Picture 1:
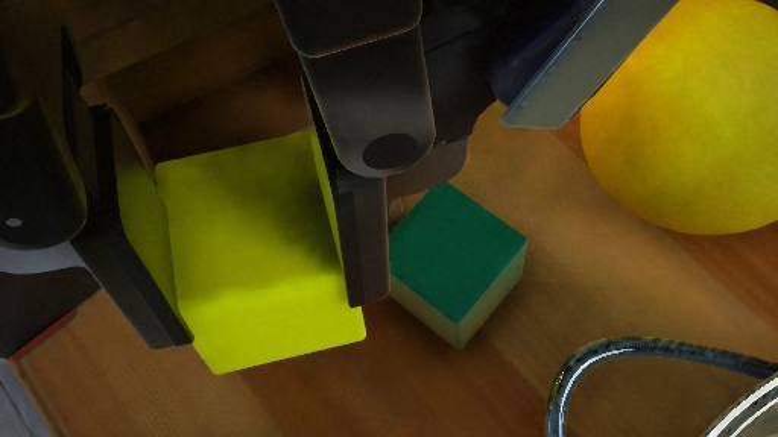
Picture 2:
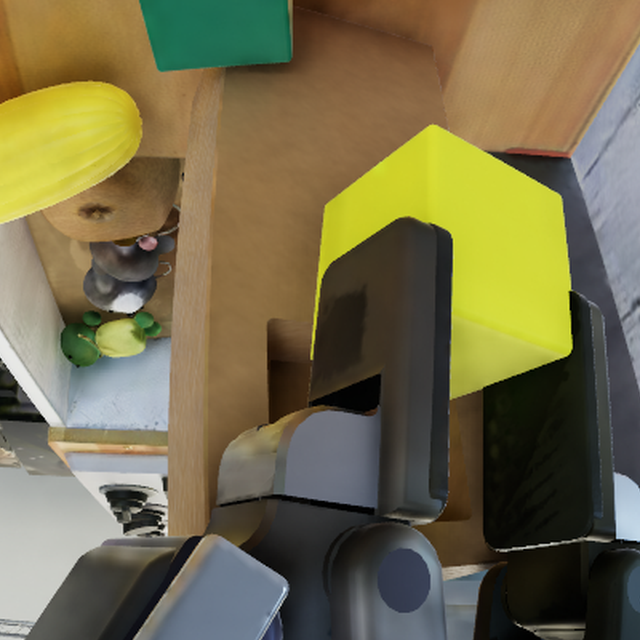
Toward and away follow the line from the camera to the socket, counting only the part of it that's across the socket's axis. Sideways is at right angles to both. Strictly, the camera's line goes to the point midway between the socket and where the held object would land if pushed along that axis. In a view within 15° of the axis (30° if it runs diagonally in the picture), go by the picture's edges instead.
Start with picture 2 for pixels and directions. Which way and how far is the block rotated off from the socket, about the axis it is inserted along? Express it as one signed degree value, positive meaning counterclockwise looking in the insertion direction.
-5°
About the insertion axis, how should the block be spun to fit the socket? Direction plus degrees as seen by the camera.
CCW 5°
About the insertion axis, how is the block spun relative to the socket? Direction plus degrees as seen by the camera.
CW 5°
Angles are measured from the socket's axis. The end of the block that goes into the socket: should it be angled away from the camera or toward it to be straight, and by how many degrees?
Away from the camera, 5°
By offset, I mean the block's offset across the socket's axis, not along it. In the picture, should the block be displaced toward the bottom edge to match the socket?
Yes
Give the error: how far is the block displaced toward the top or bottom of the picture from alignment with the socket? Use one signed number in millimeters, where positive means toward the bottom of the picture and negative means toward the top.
-12.6 mm
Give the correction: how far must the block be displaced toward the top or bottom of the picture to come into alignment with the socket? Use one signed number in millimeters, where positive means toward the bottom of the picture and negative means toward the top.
+12.6 mm
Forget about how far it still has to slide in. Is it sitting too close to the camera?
No
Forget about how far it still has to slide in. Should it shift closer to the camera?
Yes
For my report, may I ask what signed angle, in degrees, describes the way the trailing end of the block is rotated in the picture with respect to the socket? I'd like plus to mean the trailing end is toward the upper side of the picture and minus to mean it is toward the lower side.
-13°
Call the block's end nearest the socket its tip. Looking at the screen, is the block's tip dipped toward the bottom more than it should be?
No
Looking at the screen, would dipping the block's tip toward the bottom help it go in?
Yes
